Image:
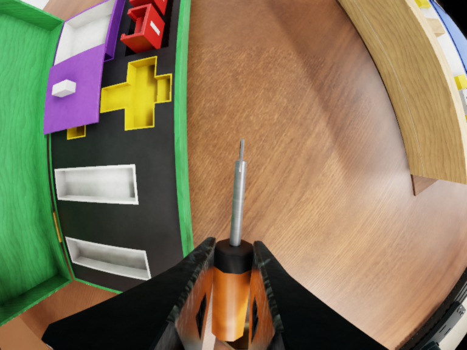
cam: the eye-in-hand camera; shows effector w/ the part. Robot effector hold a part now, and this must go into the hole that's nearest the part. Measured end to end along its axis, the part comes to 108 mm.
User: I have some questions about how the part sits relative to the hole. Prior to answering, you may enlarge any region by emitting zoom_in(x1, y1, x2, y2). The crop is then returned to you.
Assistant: zoom_in(170, 200, 320, 350)
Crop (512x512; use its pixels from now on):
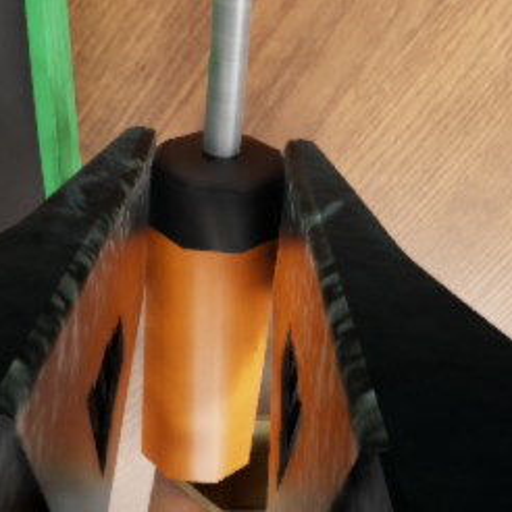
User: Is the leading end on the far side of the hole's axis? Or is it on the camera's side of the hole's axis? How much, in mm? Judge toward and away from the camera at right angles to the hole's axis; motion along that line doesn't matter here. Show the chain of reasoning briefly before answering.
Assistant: Leading end at (196, 447), hole at (250, 463)
Gap along the axis ≈ 1.7 mm
Pushed straight in, it lands at (196, 453)
Its miss has a component of 12.0 px away from the camera
Scale that way ≈ 4.05 px/mm
Offset = 12.0 / 4.05 = 3.0 mm
=> far side, 3.0 mm
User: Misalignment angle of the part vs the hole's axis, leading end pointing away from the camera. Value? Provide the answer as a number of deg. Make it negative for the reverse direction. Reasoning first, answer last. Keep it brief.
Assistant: If it were straight, the part would be seen about 40° from end-on
It's seen about 41° from end-on
Its rear end leans 41 - 40 = 1° away from the camera, so its leading end points towards the camera
=> -1
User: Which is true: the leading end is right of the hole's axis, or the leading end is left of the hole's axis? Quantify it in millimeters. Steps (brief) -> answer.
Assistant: Leading end at (196, 447), hole at (250, 463)
Gap along the axis ≈ 1.7 mm
Pushed straight in, it lands at (196, 453)
Its miss has a component of 53.6 px left
Scale that way ≈ 5.82 px/mm
Offset = 53.6 / 5.82 = 9.2 mm
=> left, 9.2 mm
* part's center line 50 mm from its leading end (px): (215, 217)
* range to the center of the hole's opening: 13.3 cm
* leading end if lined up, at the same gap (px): (250, 457)
